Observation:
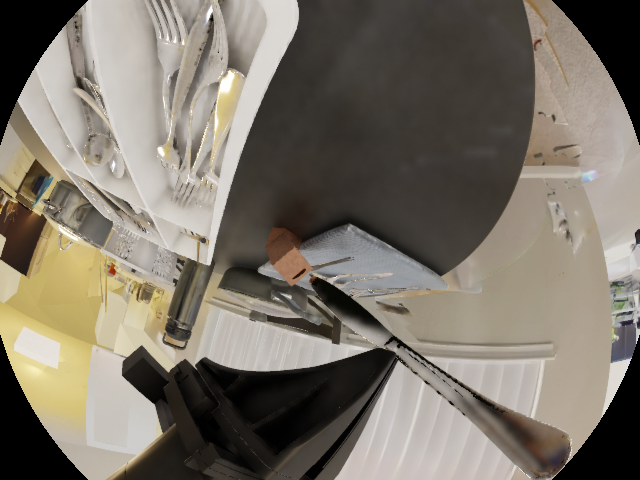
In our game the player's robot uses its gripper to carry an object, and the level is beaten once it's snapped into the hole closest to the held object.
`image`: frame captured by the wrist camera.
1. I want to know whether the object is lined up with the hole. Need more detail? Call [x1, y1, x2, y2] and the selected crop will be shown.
[280, 220, 380, 320]
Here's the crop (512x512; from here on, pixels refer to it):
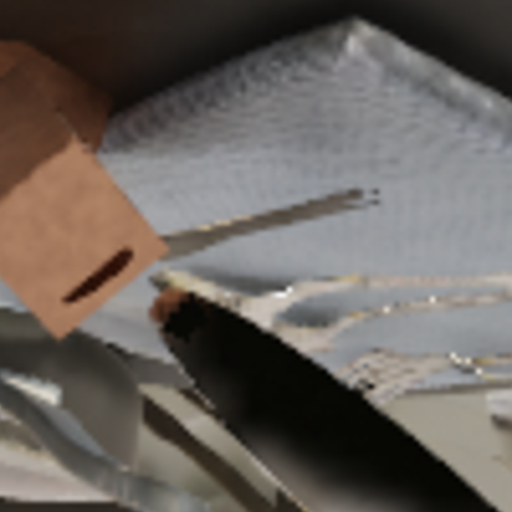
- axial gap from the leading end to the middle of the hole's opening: 30.1 mm
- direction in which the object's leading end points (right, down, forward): [-0.43, -0.20, 0.88]
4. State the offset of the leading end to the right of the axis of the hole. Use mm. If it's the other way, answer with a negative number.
3.7
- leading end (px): [158, 296]
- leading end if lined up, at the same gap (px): [140, 344]
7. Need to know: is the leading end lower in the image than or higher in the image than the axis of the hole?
higher
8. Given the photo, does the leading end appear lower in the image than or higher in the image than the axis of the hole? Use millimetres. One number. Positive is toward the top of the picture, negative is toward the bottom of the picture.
9.5
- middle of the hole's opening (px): [99, 278]
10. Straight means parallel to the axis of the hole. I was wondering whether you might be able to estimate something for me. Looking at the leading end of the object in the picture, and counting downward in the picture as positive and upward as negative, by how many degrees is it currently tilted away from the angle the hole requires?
+3.9°
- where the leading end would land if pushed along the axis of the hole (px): [114, 235]
